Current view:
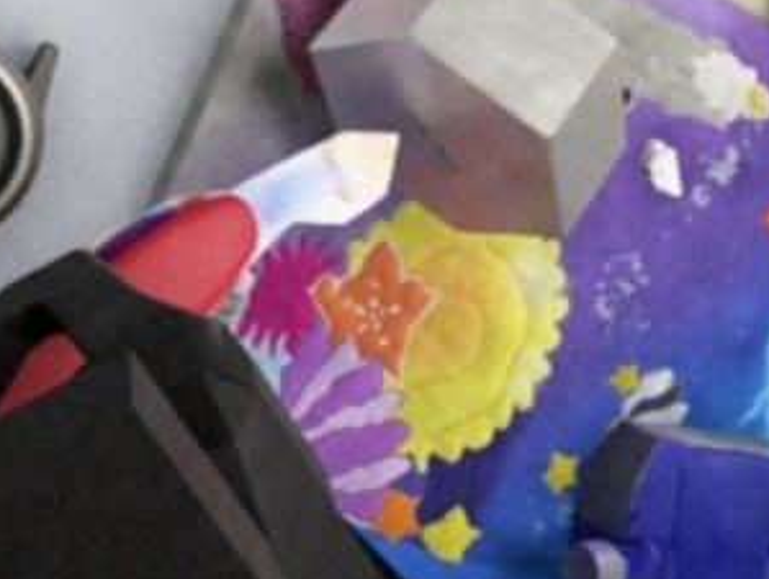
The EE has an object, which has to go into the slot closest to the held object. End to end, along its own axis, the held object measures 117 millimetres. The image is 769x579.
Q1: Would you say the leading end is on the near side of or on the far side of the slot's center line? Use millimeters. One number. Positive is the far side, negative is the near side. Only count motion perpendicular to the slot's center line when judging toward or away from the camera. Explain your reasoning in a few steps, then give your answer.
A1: Leading end at (398, 134), slot at (434, 143)
Gap along the axis ≈ 4.0 mm
Pushed straight in, it lands at (411, 117)
Its miss has a component of 6.7 px to the near side
Scale that way ≈ 2.77 px/mm
Offset = 6.7 / 2.77 = 2.4 mm
Final answer: -2.4
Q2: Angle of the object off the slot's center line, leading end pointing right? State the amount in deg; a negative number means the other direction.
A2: +13
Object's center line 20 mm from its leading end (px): (312, 201)
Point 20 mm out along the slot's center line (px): (369, 229)
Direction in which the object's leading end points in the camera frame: [0.74, -0.54, 0.39]
